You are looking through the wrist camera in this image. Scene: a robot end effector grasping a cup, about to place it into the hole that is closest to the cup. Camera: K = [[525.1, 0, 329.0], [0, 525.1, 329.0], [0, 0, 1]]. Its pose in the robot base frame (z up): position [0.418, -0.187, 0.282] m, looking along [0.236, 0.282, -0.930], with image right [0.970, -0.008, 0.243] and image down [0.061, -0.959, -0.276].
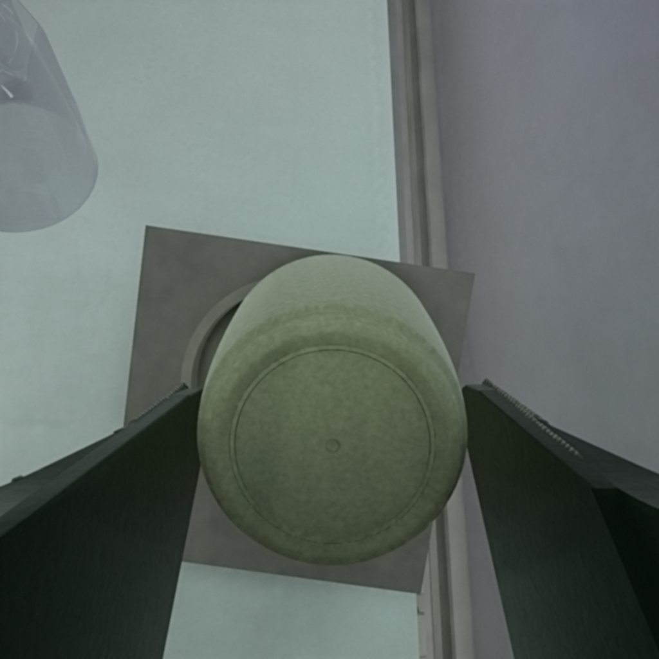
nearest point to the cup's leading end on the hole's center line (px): (289, 393)
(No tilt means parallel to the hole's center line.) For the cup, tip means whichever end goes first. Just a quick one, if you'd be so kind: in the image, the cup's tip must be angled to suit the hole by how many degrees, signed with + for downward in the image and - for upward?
+1.6°
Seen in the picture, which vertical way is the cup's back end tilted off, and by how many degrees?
Down, 1.6°
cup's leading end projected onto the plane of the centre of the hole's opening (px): (331, 357)
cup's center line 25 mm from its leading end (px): (331, 375)
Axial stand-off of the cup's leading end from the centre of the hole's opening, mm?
Can't tell exactly from nearly end-on: about 7 to 30 mm. A look from the side would help.
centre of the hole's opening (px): (291, 387)
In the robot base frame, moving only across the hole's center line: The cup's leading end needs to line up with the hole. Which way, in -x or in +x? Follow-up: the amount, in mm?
-x, 14.8 mm
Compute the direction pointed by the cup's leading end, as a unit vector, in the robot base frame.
[0.23, 0.40, -0.89]
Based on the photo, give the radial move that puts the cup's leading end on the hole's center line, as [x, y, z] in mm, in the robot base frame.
[-14.8, -11.5, -8.4]
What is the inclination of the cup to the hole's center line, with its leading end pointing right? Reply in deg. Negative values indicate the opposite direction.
0.2
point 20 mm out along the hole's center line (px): (287, 398)
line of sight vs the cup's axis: 10.5°
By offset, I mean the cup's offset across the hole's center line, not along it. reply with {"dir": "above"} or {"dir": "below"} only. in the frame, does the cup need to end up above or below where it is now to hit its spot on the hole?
{"dir": "below"}
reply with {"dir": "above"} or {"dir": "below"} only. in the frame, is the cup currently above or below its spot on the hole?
{"dir": "above"}
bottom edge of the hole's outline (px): (292, 484)
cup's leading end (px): (331, 361)
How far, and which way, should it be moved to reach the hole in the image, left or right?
16.3 mm left
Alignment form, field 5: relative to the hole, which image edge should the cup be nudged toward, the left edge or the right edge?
Left edge
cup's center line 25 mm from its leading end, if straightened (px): (331, 373)
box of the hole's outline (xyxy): [191, 286, 391, 484]
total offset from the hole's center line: 20.5 mm
